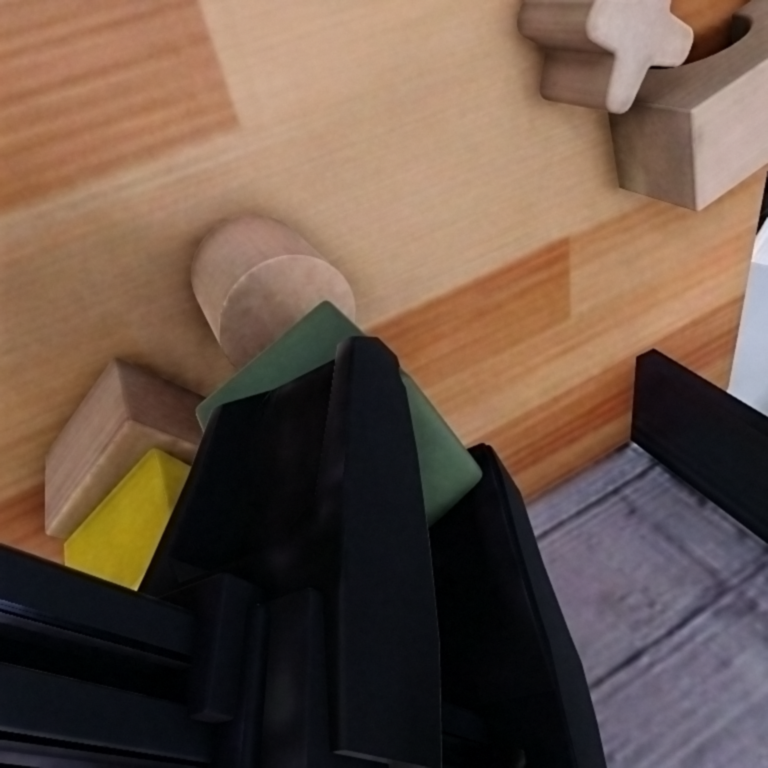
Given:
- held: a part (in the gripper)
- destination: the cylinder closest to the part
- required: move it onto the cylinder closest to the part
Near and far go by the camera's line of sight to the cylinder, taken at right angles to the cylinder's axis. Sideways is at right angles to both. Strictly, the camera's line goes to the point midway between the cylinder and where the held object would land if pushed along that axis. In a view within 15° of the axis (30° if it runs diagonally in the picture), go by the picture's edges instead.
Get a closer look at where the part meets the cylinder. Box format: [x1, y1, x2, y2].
[110, 190, 470, 550]
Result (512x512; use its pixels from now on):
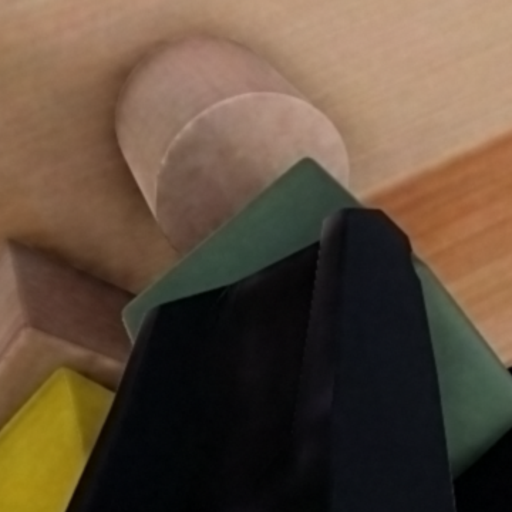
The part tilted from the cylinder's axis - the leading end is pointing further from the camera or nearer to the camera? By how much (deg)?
Further, 1°
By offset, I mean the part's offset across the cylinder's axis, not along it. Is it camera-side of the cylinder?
No.
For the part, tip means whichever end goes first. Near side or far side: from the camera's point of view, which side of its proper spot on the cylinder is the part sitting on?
Far side
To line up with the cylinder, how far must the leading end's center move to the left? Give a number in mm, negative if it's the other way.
-6.0
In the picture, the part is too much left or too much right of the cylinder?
Too much left
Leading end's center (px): [279, 299]
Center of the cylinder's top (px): [258, 191]
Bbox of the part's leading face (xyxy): [114, 148, 418, 428]
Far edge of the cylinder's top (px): [306, 259]
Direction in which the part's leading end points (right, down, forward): [-0.43, -0.47, 0.77]
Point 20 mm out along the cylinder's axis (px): [310, 257]
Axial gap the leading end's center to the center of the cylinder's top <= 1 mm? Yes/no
No
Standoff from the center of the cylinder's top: 21.2 mm
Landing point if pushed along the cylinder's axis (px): [228, 223]
